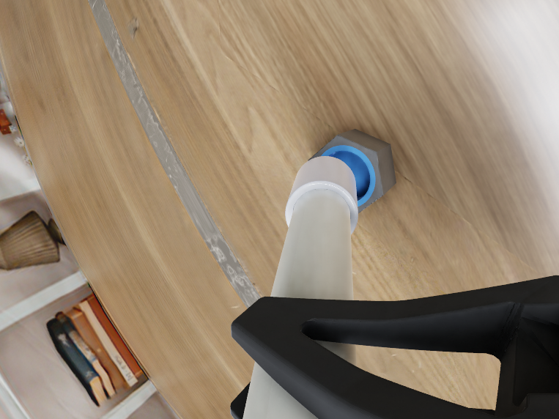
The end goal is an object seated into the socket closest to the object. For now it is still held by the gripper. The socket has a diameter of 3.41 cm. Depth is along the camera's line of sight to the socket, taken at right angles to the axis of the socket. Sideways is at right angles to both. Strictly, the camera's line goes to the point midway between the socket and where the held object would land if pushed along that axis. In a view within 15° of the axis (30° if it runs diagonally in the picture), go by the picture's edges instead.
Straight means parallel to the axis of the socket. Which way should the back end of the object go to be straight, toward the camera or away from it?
Away from the camera, by 15°.
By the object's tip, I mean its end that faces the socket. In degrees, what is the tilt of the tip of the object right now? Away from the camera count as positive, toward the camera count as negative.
+15°
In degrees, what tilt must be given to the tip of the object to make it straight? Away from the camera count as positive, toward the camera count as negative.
-15°
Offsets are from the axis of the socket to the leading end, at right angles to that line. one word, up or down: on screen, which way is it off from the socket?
up
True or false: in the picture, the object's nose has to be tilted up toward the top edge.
False
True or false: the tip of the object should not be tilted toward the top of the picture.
True
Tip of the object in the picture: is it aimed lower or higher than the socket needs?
higher
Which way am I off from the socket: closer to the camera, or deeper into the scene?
Closer to the camera.
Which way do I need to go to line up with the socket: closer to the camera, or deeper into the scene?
Deeper into the scene.
